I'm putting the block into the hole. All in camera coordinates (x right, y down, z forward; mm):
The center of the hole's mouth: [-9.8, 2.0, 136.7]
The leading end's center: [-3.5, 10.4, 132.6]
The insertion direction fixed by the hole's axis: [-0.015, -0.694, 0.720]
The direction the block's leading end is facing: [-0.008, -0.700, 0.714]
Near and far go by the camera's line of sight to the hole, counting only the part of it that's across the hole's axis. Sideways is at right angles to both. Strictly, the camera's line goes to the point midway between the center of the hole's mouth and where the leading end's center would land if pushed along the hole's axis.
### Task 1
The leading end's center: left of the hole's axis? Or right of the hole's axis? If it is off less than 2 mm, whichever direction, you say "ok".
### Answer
right
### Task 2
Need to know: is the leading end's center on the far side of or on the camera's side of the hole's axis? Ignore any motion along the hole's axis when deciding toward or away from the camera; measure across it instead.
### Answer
far side
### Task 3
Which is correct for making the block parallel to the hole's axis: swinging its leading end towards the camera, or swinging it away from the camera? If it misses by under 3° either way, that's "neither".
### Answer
neither
